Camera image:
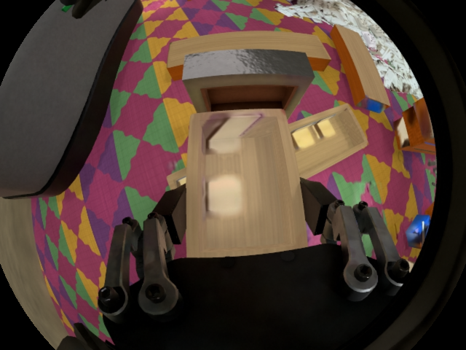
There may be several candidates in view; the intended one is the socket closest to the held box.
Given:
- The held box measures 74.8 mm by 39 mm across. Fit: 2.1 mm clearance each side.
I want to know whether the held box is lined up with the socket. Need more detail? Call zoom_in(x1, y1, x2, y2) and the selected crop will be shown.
zoom_in(120, 60, 360, 300)
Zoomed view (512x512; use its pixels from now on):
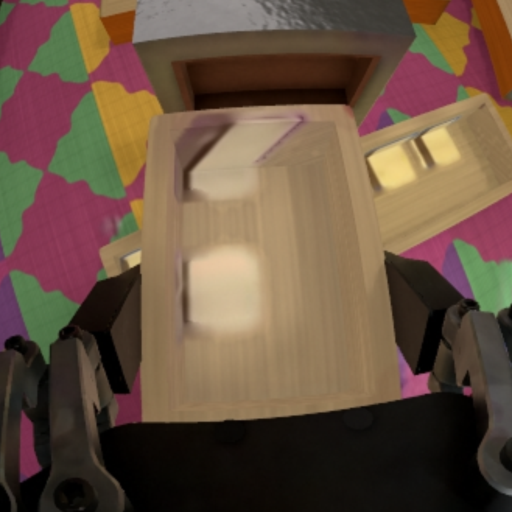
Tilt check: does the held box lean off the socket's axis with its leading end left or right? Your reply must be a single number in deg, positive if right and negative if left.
-1
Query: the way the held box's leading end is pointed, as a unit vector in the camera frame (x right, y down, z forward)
[-0.05, -0.95, 0.32]
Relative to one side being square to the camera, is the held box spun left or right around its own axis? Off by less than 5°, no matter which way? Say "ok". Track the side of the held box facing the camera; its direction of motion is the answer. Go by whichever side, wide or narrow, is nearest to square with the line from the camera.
ok
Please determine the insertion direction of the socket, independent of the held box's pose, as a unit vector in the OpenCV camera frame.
[-0.06, -0.99, 0.13]
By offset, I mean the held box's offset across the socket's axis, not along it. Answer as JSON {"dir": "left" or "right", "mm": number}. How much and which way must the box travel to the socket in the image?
{"dir": "right", "mm": 12.4}
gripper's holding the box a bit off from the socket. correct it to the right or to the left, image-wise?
to the right
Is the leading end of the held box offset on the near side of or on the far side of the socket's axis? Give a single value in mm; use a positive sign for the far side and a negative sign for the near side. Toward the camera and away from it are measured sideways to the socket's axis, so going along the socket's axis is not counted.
-5.7
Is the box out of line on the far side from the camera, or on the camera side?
On the camera side, 5.7 mm.
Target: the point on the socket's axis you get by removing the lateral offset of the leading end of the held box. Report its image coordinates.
(282, 139)
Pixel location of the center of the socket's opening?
(275, 84)
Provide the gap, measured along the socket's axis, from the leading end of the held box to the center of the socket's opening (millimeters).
27.9 mm
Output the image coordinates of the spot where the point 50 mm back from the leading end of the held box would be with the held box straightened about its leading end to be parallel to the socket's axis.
(261, 259)
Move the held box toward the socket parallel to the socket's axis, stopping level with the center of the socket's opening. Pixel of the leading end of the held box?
(246, 80)
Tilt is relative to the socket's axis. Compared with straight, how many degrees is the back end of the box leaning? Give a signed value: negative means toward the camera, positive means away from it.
-11°
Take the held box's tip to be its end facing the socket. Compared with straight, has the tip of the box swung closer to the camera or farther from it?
farther
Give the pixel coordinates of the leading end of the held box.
(251, 136)
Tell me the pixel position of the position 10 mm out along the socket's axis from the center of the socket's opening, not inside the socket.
(278, 103)
